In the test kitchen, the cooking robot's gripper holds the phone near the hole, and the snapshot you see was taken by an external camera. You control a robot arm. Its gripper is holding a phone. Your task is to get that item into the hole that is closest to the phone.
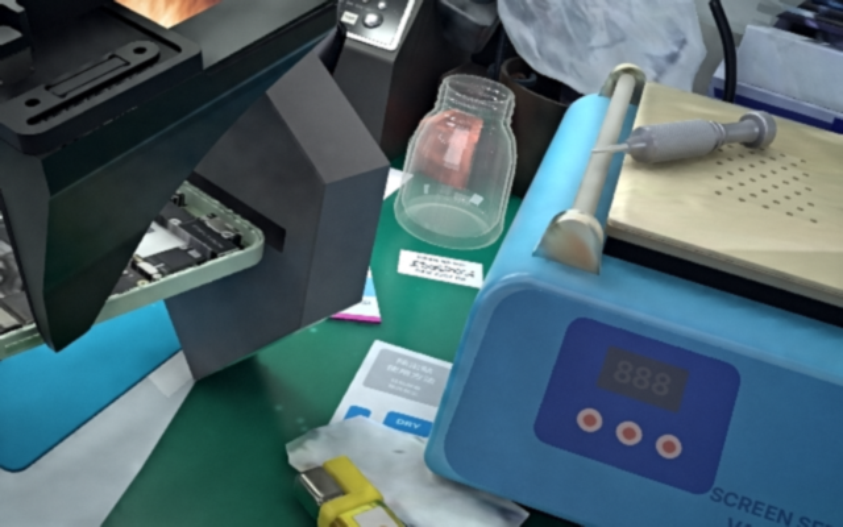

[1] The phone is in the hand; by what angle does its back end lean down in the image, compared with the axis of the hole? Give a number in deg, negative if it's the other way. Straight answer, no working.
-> 0
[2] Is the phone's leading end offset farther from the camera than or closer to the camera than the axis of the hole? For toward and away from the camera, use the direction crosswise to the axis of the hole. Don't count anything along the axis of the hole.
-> farther
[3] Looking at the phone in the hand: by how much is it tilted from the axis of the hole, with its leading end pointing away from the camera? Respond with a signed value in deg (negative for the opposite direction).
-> 1
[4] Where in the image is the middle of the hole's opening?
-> x=215, y=197
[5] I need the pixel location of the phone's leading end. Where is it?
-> x=210, y=204
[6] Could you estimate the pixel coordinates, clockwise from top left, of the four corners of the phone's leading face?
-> x=159, y=161, x=267, y=232, x=264, y=250, x=157, y=179
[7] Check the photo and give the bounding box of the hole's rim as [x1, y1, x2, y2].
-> [151, 144, 286, 253]
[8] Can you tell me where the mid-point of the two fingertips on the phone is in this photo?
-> x=9, y=265
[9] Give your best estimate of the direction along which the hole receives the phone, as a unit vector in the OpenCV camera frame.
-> [0.63, -0.27, 0.73]
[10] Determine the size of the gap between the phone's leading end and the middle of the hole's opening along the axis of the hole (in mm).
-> 2.3 mm
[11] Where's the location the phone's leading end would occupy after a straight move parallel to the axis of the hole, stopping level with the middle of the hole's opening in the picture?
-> x=215, y=203
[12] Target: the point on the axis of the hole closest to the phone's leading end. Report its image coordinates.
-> x=210, y=198
